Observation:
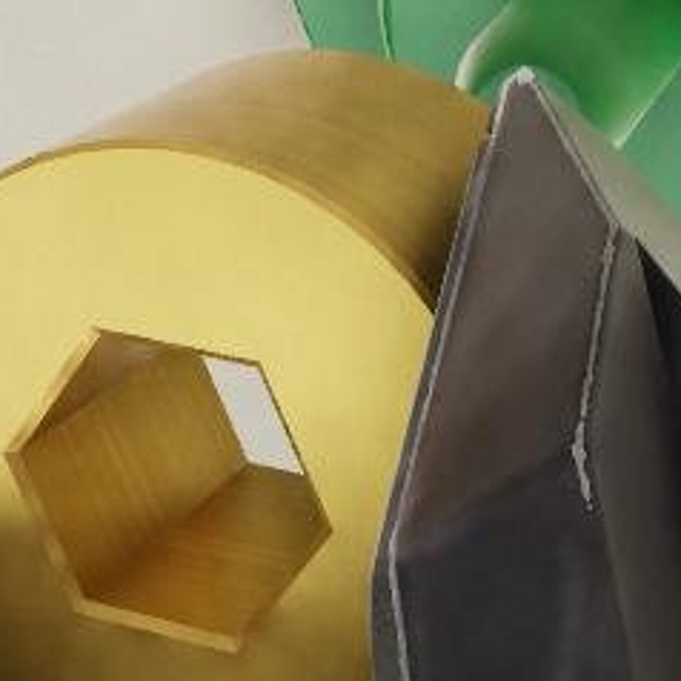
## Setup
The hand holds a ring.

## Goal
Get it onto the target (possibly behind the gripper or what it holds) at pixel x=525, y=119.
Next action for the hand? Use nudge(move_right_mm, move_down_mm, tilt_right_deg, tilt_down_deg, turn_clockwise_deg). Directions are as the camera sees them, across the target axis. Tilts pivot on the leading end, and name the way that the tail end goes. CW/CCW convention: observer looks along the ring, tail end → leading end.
nudge(0.8, -1.5, 2, 7, 0)
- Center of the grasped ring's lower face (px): (330, 356)
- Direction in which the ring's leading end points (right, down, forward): [0.46, -0.30, 0.83]
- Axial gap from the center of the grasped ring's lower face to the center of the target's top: 26.0 mm
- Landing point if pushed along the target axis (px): (507, 146)
